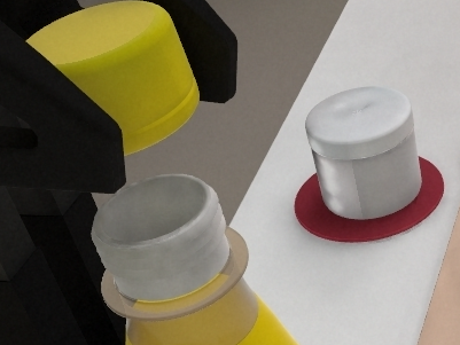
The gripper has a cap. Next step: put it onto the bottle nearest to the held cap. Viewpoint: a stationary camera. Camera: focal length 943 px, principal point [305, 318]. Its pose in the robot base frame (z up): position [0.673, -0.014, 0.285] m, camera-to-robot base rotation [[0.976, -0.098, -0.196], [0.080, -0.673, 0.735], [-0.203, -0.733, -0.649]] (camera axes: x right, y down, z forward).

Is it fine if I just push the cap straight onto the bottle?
Not yet. Shift the cap 1 mm to the left and 2 mm toward the viewer. Then slide it straight on.
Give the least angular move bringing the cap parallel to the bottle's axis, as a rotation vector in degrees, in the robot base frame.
[1, 1, 0]
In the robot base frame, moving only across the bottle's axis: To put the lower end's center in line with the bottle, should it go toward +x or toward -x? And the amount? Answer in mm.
0 mm
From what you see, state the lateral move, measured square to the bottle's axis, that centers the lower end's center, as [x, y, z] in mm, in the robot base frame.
[0.1, -2.5, 0.0]
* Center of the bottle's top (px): [151, 208]
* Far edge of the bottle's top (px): [140, 178]
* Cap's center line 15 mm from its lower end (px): [94, 47]
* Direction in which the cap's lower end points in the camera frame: [0.22, 0.75, 0.63]
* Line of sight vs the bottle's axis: 59 degrees
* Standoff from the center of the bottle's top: 19 mm
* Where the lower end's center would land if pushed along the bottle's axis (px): [153, 201]
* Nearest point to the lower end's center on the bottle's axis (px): [120, 126]
